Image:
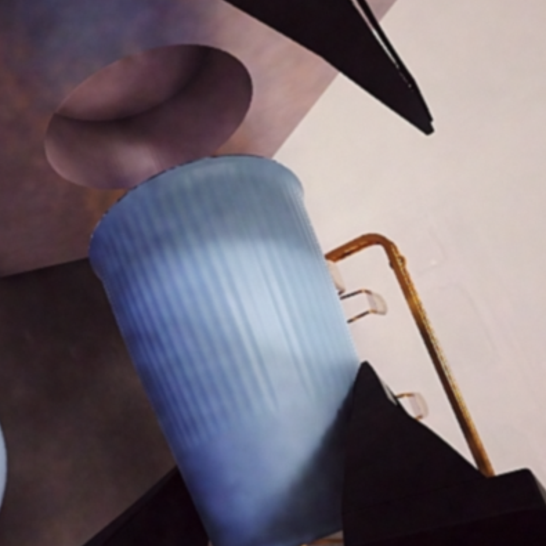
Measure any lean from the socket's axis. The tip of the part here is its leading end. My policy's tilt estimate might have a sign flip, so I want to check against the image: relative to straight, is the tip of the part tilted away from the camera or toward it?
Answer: The tip is tilted away from the camera.

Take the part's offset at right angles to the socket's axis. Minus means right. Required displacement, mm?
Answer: 0.9 mm
